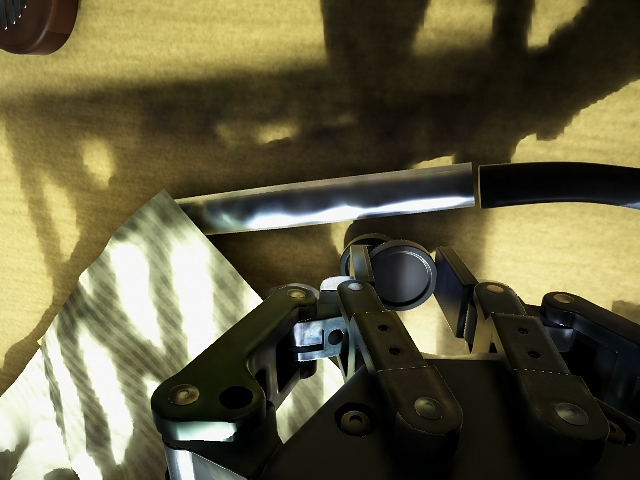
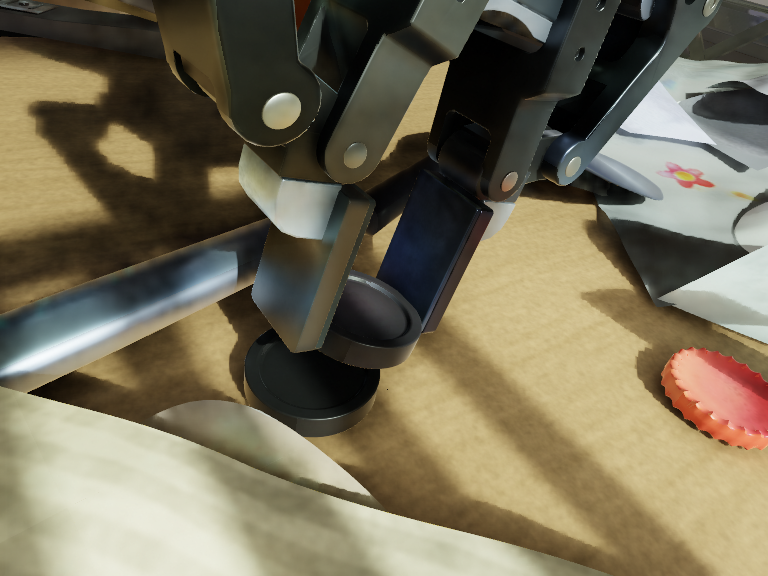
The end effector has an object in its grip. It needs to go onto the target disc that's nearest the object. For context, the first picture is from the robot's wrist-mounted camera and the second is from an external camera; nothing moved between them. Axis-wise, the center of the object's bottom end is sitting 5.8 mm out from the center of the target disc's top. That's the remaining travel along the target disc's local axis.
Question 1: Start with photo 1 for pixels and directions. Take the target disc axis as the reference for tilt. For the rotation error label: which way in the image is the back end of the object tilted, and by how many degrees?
Right, 14°
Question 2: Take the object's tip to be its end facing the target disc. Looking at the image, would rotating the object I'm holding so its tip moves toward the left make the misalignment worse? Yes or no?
Yes
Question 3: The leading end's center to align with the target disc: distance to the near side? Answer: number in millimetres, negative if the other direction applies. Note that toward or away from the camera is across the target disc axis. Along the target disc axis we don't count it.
-5
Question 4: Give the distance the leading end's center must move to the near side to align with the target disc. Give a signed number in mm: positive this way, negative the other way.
-5
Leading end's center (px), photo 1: (397, 272)
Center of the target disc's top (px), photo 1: (372, 270)
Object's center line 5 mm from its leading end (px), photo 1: (399, 278)
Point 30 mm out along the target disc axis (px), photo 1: (362, 303)
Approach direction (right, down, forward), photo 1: [0.26, -0.37, 0.89]
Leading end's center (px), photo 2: (351, 325)
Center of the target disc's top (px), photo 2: (314, 364)
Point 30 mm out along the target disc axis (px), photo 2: (327, 262)
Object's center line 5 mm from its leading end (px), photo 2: (358, 308)
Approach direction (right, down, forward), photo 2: [-0.17, 0.78, 0.61]
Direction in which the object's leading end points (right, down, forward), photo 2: [-0.37, 0.81, 0.46]
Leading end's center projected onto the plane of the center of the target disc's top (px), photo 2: (348, 341)
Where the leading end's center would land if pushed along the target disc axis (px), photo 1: (398, 267)
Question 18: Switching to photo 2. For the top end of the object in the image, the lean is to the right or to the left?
right
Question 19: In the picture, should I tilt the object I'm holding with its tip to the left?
No
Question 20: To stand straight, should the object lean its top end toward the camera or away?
toward
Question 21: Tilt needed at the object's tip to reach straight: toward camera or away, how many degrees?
Away, 8°
